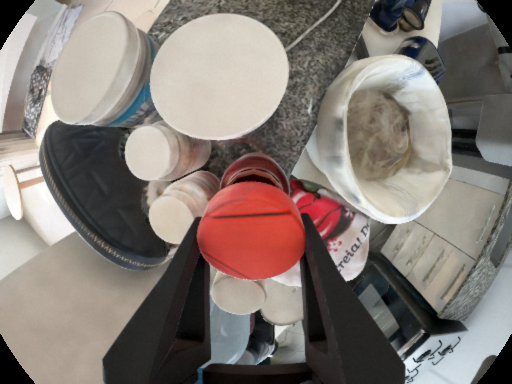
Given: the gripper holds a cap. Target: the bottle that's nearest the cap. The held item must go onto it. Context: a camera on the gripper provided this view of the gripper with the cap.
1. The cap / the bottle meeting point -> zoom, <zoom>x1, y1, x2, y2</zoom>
<zoom>150, 150, 330, 330</zoom>
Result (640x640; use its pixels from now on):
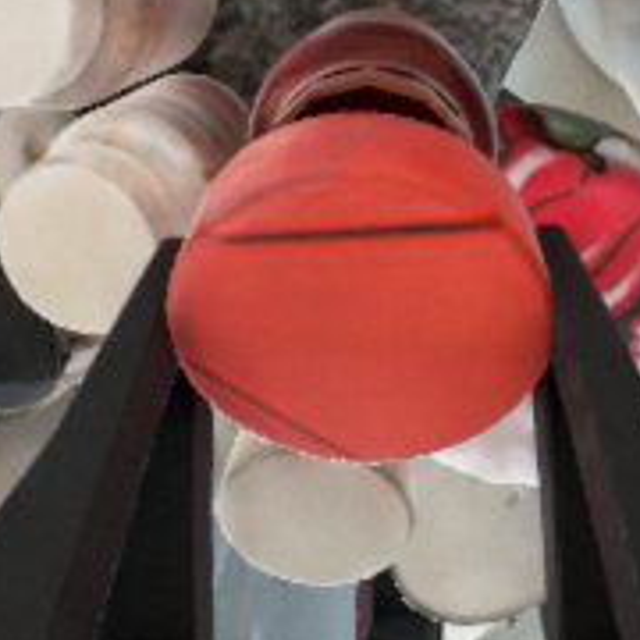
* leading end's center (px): [363, 266]
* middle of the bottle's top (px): [367, 192]
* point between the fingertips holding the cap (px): [362, 250]
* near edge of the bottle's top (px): [376, 78]
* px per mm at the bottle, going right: 5.6
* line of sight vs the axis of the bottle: 17°
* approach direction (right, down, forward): [0.01, -0.24, 0.97]
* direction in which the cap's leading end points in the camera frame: [0.02, -0.47, 0.88]
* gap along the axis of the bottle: 3.22 cm
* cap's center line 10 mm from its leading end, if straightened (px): [360, 298]

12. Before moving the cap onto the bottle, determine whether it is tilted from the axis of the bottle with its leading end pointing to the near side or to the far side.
near side

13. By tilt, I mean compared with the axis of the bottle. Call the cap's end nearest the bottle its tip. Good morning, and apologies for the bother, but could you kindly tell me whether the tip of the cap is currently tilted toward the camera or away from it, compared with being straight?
Toward

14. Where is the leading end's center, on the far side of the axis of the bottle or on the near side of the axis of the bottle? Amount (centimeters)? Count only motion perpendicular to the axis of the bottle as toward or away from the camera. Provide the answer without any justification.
0.05 cm to the far side
